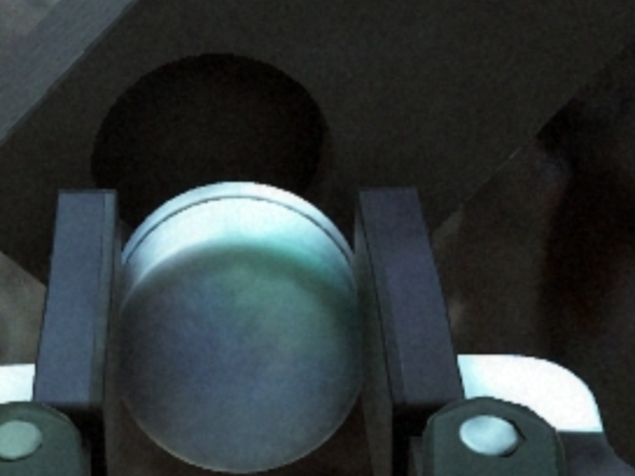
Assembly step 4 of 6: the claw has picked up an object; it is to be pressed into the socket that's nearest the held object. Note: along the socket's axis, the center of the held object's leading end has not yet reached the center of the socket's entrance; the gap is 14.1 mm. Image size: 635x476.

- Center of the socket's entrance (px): (213, 169)
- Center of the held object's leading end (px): (237, 301)
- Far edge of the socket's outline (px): (243, 276)
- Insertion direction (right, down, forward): [-0.09, -0.31, 0.95]
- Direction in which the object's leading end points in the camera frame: [0.00, -0.21, 0.98]
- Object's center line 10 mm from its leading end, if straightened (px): (249, 344)
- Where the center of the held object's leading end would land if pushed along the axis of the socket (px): (222, 248)
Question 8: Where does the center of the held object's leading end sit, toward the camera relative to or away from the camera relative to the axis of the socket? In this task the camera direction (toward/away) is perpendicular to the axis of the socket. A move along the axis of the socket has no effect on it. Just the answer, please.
Away
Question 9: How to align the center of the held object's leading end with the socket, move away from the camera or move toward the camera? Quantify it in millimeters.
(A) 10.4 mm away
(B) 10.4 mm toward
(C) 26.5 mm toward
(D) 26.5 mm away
B
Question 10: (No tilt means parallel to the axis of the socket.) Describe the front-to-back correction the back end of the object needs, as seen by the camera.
Leaning away from the camera
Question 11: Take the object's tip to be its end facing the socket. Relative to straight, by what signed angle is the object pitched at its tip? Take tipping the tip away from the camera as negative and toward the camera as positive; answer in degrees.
-7°
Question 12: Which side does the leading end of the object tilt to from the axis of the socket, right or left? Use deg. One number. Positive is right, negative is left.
3
